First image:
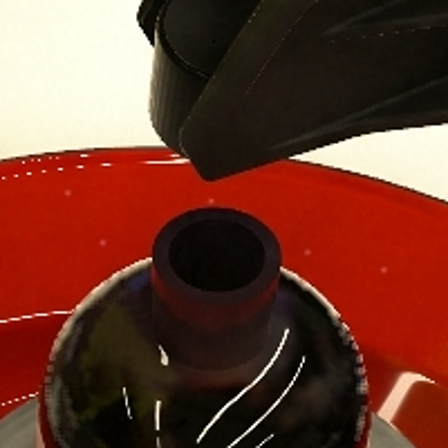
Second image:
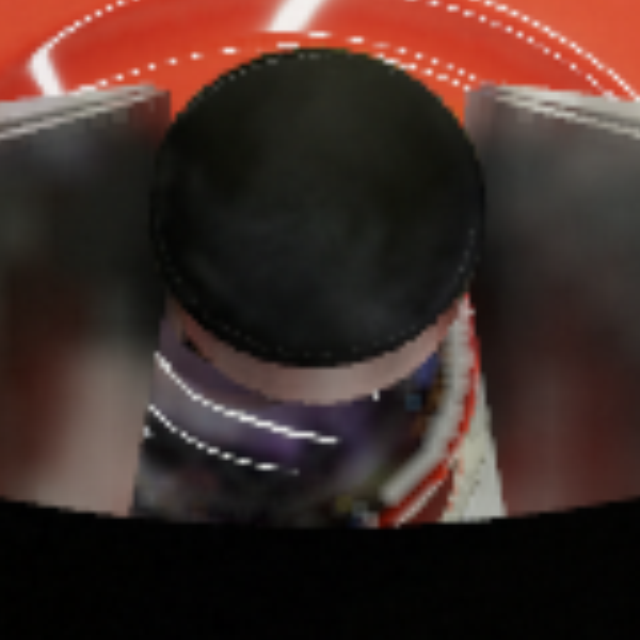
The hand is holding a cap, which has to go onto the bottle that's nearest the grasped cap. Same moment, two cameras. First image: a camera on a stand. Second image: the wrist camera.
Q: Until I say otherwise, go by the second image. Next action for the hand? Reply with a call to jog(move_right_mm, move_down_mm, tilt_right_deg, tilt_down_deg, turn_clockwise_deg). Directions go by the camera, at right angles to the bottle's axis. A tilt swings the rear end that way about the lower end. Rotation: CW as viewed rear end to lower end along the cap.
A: jog(-8.1, -2.9, 0, -1, 0)
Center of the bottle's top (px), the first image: (217, 255)
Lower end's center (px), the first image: (227, 112)
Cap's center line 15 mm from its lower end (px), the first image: (233, 48)
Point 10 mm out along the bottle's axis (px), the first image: (219, 215)
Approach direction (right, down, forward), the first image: [-0.08, 0.70, 0.71]
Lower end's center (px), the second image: (317, 258)
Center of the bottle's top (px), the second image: (240, 293)
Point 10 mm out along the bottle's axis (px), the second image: (235, 271)
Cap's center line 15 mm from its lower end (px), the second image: (318, 214)
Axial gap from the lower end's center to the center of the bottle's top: 26 mm
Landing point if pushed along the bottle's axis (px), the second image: (317, 318)
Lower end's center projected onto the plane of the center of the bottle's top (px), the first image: (220, 217)
